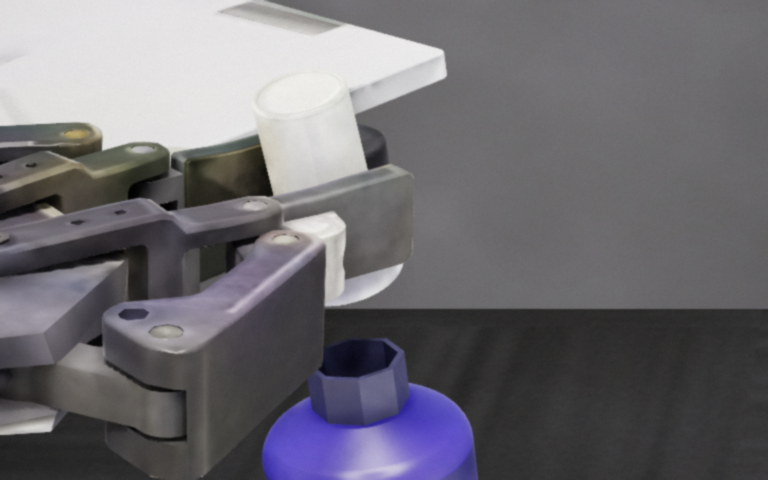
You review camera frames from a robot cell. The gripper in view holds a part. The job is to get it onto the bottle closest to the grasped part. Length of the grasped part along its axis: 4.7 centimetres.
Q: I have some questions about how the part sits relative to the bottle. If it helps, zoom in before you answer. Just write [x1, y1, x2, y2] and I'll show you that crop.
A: [70, 0, 540, 470]
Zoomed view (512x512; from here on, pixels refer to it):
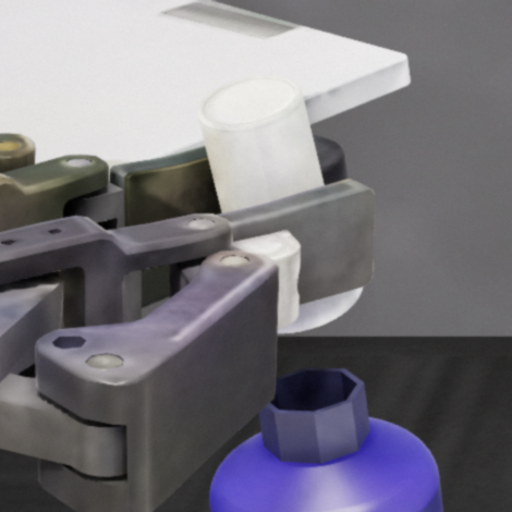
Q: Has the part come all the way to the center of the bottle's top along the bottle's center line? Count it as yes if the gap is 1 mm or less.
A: no
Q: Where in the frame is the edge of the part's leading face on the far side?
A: (290, 260)
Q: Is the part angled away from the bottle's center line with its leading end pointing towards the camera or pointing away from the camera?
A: away
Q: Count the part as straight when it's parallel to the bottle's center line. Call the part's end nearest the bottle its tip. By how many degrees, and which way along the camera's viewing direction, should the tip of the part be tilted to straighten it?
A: 8° toward the camera
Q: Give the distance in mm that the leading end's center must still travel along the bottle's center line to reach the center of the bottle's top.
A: 24.0 mm
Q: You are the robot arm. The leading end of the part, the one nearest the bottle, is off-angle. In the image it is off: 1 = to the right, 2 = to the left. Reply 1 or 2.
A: 1
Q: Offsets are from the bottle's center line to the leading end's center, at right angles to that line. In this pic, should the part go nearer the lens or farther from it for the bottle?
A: Farther
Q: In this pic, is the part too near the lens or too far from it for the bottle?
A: Too near
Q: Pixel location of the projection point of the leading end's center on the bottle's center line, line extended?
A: (296, 288)
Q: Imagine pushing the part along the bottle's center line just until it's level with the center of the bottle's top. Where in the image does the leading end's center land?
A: (310, 397)
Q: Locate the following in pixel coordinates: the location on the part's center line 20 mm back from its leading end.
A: (277, 214)
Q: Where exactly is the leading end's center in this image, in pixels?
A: (296, 295)
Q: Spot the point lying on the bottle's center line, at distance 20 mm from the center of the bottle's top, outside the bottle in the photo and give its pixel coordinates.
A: (298, 306)
